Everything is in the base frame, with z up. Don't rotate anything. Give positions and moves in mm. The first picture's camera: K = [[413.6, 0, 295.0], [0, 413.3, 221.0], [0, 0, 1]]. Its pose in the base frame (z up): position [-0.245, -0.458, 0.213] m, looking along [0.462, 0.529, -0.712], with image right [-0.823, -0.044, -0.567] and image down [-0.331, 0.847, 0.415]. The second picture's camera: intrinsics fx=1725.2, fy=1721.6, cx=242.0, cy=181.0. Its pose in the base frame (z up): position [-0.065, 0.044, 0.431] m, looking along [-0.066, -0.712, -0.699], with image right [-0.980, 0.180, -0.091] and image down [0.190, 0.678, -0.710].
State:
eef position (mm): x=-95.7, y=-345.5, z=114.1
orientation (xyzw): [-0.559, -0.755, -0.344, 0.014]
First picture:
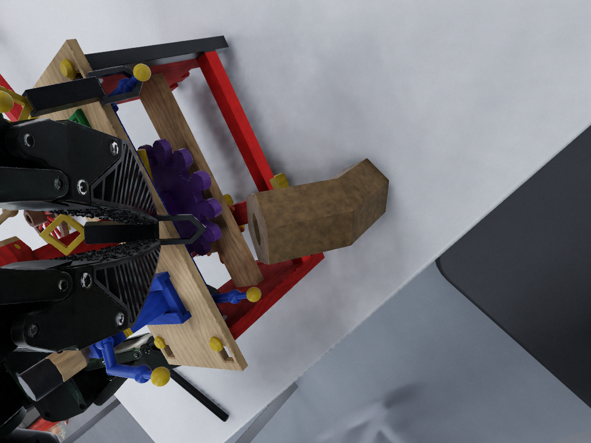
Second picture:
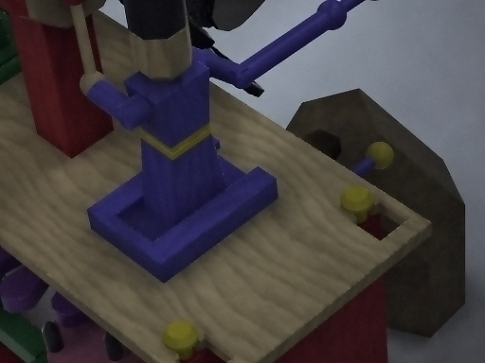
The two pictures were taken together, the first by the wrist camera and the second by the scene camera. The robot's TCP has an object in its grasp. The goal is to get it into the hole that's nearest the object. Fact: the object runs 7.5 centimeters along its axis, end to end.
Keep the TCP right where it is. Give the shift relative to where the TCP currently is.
x=0.0, y=0.0, z=0.0
